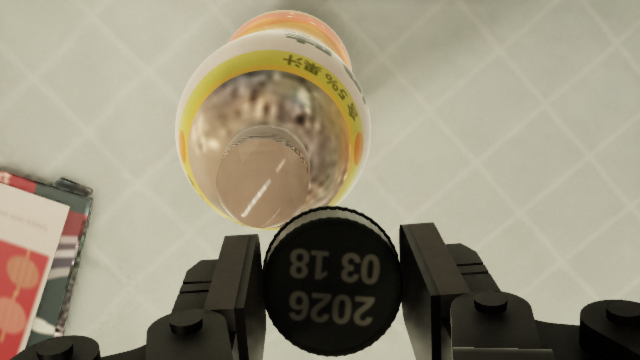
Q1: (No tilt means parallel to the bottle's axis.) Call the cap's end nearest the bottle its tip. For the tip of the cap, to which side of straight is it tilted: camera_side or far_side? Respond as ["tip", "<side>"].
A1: ["tip", "far_side"]

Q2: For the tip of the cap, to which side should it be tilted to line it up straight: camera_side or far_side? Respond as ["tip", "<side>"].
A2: ["tip", "camera_side"]

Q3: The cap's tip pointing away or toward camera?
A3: away

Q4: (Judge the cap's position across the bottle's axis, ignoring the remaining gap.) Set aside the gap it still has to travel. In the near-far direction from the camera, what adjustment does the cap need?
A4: Move it nearer the camera.

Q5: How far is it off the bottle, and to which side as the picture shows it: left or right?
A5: 18.0 mm to the right

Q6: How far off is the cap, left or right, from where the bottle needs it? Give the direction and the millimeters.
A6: 18.0 mm right
